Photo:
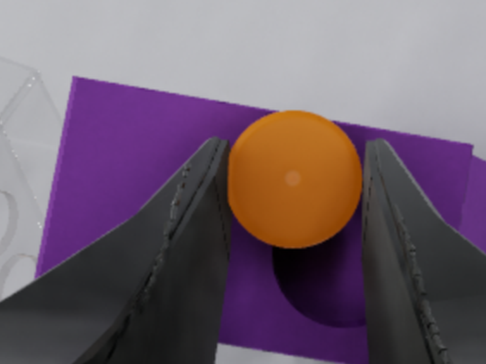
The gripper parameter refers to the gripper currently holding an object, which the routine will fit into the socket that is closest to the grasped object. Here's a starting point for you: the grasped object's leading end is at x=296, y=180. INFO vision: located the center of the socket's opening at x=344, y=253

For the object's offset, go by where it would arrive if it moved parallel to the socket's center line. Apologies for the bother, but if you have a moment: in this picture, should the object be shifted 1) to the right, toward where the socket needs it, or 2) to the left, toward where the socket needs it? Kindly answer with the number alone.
1
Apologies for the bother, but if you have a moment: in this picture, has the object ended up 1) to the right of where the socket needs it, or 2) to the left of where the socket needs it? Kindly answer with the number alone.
2
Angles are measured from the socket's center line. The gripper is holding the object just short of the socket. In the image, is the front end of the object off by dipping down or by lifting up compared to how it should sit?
down
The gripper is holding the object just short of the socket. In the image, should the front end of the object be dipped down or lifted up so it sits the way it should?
up
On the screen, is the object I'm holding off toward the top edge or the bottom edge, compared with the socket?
top
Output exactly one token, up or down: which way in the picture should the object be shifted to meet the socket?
down
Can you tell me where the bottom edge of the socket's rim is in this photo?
x=345, y=328
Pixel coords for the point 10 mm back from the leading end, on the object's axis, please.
x=293, y=178
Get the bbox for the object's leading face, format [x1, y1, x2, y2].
[231, 115, 361, 247]
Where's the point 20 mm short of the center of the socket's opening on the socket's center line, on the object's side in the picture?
x=352, y=266
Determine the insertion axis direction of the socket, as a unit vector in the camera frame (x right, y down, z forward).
[-0.03, 0.07, 1.00]
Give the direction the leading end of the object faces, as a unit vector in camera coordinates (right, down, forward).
[0.02, 0.12, 0.99]
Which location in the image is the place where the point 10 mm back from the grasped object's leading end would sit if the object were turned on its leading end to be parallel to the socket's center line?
x=296, y=181
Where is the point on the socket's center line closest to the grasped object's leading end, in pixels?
x=345, y=255
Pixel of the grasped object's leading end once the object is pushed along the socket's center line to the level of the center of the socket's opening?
x=296, y=180
